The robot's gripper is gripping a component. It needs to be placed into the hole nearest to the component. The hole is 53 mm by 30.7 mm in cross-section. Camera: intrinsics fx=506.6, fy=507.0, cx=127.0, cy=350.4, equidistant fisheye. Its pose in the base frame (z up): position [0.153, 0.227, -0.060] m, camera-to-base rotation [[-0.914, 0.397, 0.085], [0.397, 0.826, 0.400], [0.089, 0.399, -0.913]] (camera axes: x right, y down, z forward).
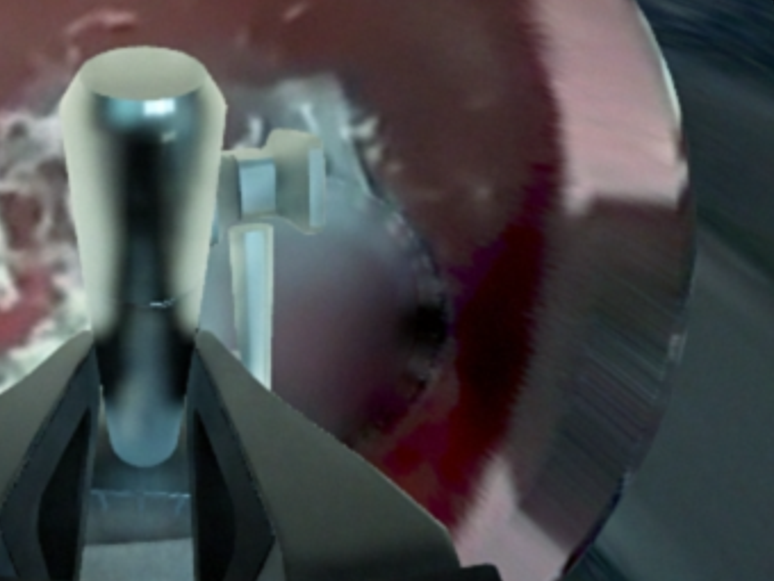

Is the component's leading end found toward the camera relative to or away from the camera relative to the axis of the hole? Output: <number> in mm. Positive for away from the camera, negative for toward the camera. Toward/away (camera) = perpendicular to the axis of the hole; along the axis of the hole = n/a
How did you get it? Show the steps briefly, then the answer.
Leading end at (143, 479), hole at (152, 501)
Gap along the axis ≈ 22.0 mm
Pushed straight in, it lands at (142, 500)
Its miss has a component of 0.7 px away from the camera
Scale that way ≈ 2.52 px/mm
Offset = 0.7 / 2.52 = 0.3 mm
So: 0.3
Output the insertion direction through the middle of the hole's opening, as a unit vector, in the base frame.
[0.30, 0.81, -0.51]
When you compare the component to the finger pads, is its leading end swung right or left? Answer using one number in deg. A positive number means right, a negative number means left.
0
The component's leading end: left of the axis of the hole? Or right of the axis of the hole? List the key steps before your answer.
Leading end at (143, 479), hole at (152, 501)
Gap along the axis ≈ 22.0 mm
Pushed straight in, it lands at (142, 500)
Its miss has a component of 9.7 px left
Scale that way ≈ 2.7 px/mm
Offset = 9.7 / 2.7 = 3.6 mm
So: left
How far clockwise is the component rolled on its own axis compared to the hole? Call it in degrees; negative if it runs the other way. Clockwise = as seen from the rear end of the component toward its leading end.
9
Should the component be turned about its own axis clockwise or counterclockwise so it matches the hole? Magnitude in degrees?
counterclockwise, 9°
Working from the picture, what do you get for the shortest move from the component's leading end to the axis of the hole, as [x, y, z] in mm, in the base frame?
[-3.1, 1.7, 0.9]
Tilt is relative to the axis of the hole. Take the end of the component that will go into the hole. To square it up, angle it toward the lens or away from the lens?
Toward the lens
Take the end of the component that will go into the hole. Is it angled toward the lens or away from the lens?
Away from the lens
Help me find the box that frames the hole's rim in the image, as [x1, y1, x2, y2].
[79, 458, 228, 546]
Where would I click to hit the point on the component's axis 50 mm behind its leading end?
(144, 415)
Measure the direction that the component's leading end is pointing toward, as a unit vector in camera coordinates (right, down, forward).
[0.03, 0.54, 0.84]
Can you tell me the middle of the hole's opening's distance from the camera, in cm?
19.0 cm
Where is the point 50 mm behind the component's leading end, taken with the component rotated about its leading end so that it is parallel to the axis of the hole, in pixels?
(148, 404)
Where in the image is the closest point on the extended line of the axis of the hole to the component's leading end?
(154, 480)
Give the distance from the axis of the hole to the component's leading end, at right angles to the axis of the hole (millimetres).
3.6 mm
